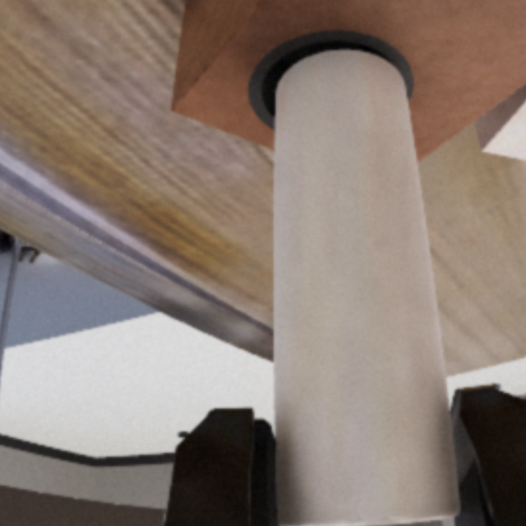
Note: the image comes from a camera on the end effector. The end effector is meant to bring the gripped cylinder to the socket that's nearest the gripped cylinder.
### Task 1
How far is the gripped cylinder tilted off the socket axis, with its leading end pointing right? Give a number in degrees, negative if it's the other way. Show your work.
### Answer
Leading end at (340, 95)
50 mm back along its center line: (355, 302)
If it were straight, that would be at (363, 301)
The difference has a component of 8.0 px left
At about 5.48 px/mm, that's 8.0 / 5.48 = 1.5 mm
Its rear end leans asin(1.5 / 50) = 2° that way, so its leading end points right
So: +2

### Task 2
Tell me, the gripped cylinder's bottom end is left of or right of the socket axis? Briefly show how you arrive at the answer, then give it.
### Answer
Leading end at (340, 95), socket at (331, 92)
Gap along the axis ≈ 1.9 mm
Pushed straight in, it lands at (340, 89)
Its miss has a component of 9.0 px right
Scale that way ≈ 4.35 px/mm
Offset = 9.0 / 4.35 = 2.1 mm
So: Right
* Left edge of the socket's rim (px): (262, 99)
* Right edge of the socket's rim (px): (400, 85)
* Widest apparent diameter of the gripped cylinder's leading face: 129 px
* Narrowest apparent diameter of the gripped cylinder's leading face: 86 px
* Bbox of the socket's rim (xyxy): [261, 41, 400, 135]
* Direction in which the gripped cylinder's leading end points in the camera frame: [-0.06, -0.82, 0.57]
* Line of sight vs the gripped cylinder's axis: 48 degrees
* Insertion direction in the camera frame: [-0.08, -0.82, 0.57]
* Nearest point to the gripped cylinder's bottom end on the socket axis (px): (331, 98)
